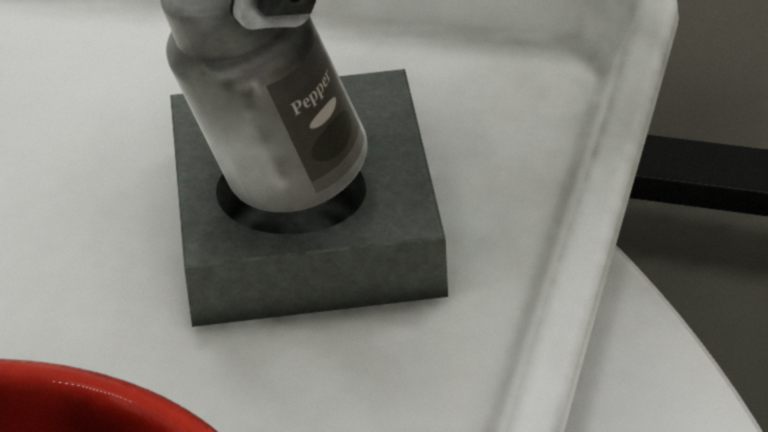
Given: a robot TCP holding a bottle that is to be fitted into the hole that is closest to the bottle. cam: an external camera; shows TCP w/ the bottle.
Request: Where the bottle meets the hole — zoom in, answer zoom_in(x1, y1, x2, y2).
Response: zoom_in(170, 0, 560, 390)
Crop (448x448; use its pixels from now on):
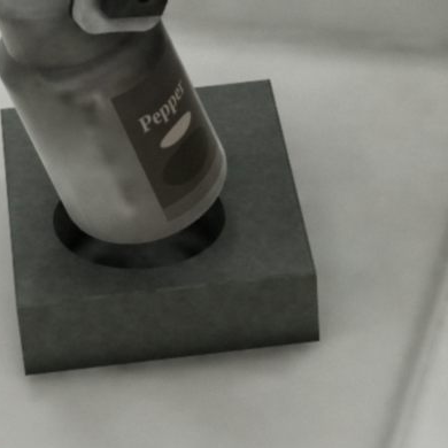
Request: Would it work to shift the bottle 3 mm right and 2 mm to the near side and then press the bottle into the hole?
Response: No. That move goes the wrong way. Tilt the bottle's top 14° right and 7° to the far side, pivoting on its bottom. Shift the bottle 3 mm left and 2 mm to the near side. Then slide it straight in.
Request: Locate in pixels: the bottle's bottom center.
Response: (147, 186)
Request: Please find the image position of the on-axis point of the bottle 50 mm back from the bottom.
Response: (82, 40)
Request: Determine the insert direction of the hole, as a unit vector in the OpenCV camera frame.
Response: [0.05, 0.80, 0.59]
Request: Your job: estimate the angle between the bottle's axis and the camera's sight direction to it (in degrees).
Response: 49°
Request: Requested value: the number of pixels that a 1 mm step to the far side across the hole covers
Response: 2.3
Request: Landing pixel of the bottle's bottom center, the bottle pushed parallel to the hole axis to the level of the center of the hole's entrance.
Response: (150, 212)
